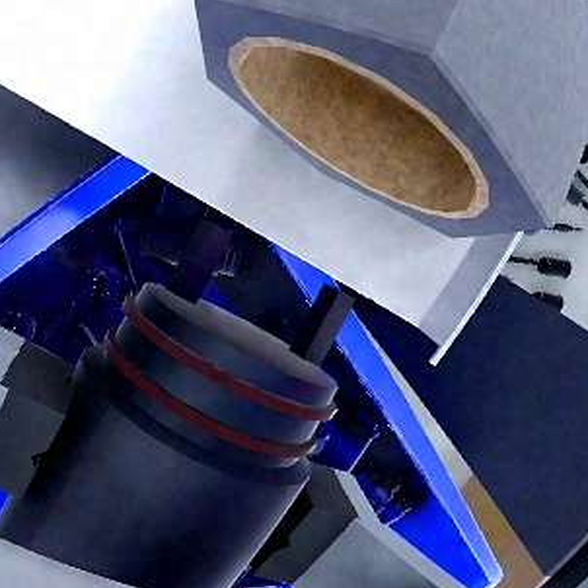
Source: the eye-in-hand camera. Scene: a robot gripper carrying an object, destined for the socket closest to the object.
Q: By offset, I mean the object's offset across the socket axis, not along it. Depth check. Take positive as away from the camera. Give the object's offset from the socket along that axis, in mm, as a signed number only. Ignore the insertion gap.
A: +7.6
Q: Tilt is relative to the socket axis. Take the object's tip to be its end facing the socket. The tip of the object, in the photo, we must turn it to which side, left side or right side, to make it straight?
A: right
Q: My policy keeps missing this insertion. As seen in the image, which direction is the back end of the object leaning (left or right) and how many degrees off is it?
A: Right, 6 degrees
